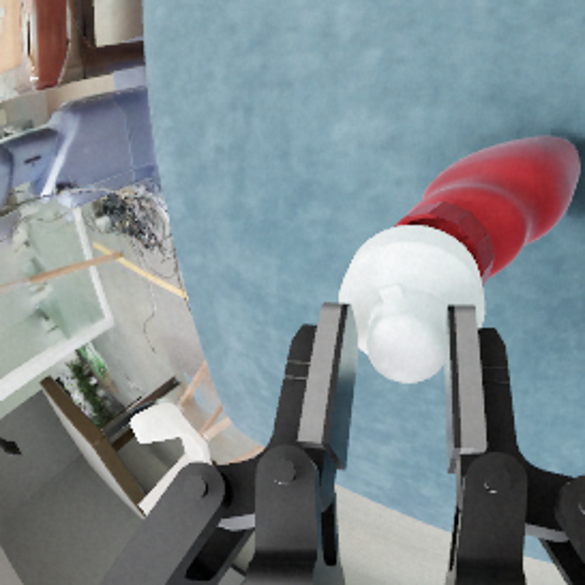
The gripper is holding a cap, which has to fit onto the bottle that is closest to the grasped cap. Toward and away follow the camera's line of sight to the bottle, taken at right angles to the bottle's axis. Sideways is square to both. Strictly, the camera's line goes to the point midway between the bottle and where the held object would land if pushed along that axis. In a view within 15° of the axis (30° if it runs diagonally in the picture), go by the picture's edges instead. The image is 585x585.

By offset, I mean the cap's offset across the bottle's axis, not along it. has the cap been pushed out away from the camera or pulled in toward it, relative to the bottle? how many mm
pushed out away from the camera, 2.3 mm
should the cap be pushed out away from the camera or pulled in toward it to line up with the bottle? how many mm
pulled in toward the camera, 2.3 mm
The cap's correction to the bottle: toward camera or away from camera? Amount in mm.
Toward camera, 2.3 mm.
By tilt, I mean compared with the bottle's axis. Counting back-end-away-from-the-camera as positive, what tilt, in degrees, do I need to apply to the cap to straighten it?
16 degrees
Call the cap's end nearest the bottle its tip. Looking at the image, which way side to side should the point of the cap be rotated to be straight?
Right
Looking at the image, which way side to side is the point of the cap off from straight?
Left
